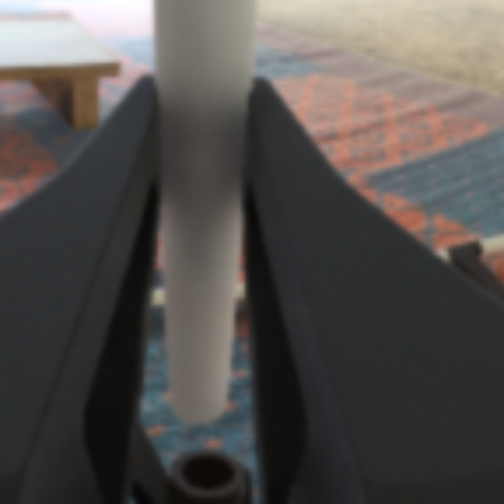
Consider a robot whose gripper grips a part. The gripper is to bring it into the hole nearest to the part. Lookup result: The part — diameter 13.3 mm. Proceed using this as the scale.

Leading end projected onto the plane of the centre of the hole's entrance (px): (194, 480)
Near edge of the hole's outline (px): (207, 490)
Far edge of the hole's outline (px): (208, 455)
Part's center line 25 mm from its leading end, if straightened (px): (202, 321)
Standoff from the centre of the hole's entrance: 30.9 mm
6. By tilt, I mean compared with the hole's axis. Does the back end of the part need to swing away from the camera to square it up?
Yes
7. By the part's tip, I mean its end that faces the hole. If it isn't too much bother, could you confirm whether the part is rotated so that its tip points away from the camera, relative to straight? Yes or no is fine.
Yes
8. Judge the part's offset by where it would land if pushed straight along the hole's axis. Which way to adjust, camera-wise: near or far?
Far.
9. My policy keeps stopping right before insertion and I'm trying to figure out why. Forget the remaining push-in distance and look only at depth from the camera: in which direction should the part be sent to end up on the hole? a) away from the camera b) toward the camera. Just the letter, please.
a
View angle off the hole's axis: 43 deg
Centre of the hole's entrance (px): (207, 472)
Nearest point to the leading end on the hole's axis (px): (213, 392)
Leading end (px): (198, 400)
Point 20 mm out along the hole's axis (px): (211, 422)
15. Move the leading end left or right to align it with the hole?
Right
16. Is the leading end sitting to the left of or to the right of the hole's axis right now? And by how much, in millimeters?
Left, 3.4 mm
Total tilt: 24 deg
